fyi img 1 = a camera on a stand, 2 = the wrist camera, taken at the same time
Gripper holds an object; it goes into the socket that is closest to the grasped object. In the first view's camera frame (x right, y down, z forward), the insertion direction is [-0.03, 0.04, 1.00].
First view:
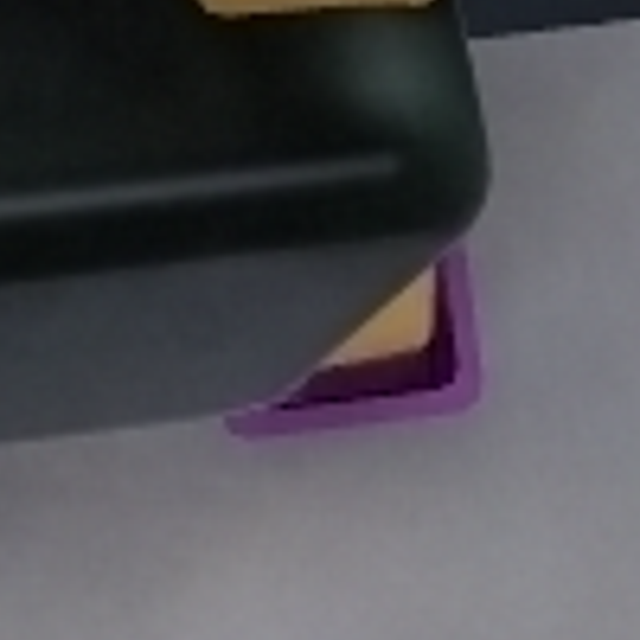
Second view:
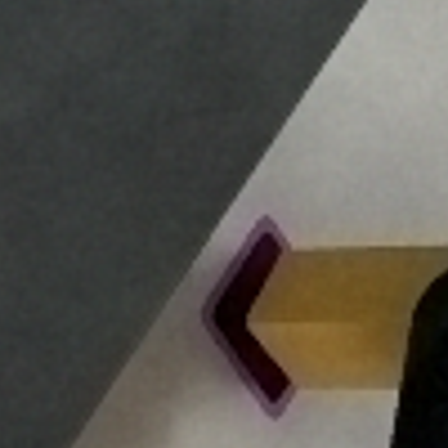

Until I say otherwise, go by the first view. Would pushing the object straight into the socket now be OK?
Not yet. Turn the object 5 degrees clockwise, as seen from its tail end. Then slide it straight in.
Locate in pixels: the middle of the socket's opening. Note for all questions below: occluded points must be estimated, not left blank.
[335, 277]
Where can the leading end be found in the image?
[325, 260]
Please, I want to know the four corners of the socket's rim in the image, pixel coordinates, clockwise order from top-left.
[209, 168], [428, 141], [461, 387], [241, 414]
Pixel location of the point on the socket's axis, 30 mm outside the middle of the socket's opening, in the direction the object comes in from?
[304, 5]
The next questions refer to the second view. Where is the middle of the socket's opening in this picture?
[270, 316]
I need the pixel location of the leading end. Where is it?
[293, 319]
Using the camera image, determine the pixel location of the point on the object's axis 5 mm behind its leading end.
[352, 318]
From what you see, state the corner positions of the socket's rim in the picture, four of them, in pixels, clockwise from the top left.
[266, 226], [329, 318], [274, 408], [208, 315]
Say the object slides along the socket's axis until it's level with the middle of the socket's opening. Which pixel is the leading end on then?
[268, 319]
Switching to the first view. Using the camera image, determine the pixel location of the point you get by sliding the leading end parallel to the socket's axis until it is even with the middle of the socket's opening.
[327, 277]
